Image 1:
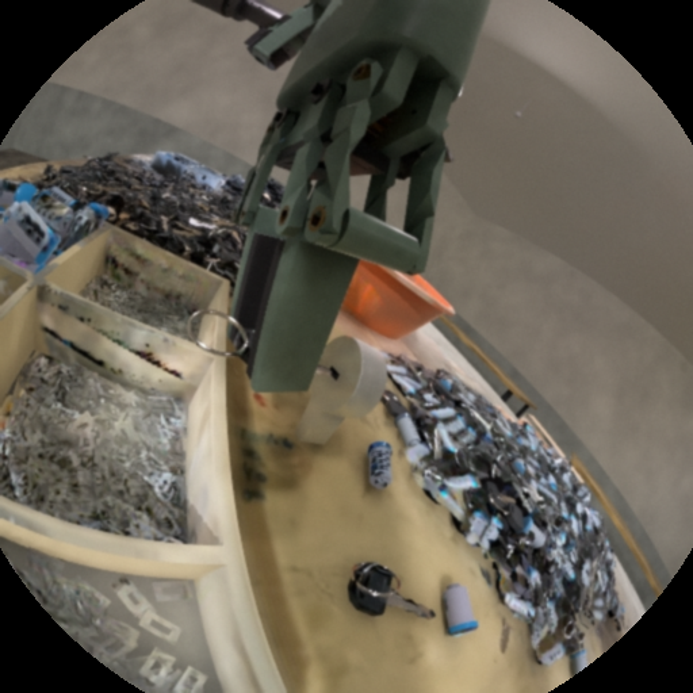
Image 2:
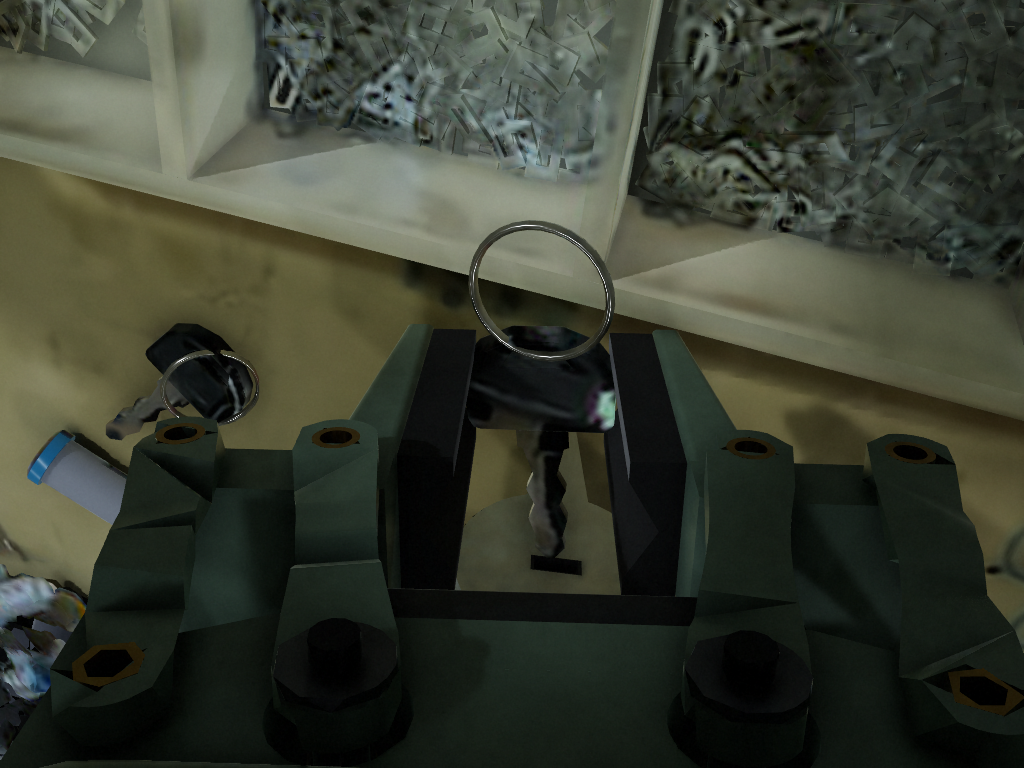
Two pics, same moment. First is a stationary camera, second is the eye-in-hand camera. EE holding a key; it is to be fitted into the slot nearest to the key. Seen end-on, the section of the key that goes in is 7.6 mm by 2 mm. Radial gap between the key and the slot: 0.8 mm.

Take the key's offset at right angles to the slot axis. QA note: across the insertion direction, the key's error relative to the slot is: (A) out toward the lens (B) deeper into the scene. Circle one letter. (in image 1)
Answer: A
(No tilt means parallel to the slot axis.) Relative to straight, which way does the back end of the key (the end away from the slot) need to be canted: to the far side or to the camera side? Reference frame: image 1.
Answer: Far side
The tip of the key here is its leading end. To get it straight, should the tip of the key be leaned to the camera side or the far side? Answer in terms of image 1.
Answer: Lean it 10.9° to the camera side.
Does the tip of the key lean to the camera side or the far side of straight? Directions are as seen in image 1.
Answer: It leans to the far side, by 10.9°.
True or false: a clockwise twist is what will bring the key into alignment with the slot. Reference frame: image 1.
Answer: False
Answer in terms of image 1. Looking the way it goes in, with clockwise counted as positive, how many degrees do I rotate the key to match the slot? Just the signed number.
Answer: -4.8
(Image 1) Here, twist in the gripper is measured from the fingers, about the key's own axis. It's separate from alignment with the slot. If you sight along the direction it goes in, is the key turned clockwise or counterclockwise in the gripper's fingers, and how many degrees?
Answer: Clockwise, 5.8 degrees
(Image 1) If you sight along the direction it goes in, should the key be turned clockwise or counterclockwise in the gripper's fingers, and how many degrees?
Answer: Counterclockwise, 5.8 degrees
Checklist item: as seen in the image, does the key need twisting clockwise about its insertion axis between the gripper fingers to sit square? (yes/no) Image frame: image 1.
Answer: No
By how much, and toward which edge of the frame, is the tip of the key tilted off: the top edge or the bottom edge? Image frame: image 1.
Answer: 1.8° toward the top edge
